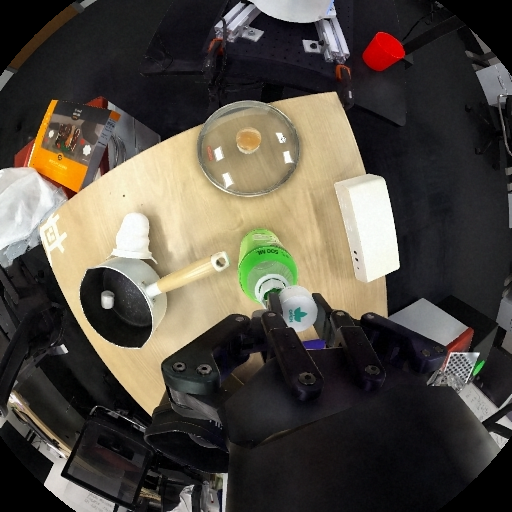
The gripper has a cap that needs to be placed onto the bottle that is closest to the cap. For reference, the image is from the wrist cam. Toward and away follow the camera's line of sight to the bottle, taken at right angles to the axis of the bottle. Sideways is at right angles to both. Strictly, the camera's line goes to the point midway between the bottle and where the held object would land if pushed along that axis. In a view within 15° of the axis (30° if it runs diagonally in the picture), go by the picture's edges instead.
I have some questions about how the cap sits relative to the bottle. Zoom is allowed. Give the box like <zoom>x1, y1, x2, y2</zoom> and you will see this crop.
<zoom>240, 230, 340, 330</zoom>
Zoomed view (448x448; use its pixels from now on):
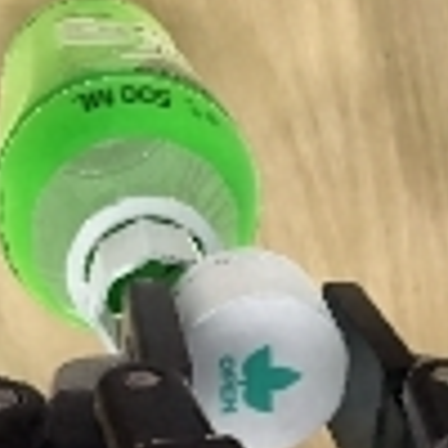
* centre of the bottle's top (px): (157, 313)
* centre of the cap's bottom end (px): (240, 326)
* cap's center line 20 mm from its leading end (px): (259, 378)
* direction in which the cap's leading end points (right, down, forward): [0.01, -0.22, 0.98]
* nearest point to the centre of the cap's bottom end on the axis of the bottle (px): (163, 336)
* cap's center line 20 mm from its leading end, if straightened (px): (265, 382)
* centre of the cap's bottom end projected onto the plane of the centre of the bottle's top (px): (231, 304)
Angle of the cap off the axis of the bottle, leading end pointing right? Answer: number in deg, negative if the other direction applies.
2
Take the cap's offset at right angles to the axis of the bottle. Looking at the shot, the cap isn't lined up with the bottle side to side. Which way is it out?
Right
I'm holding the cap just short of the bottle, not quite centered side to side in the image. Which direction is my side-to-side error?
Rightward.
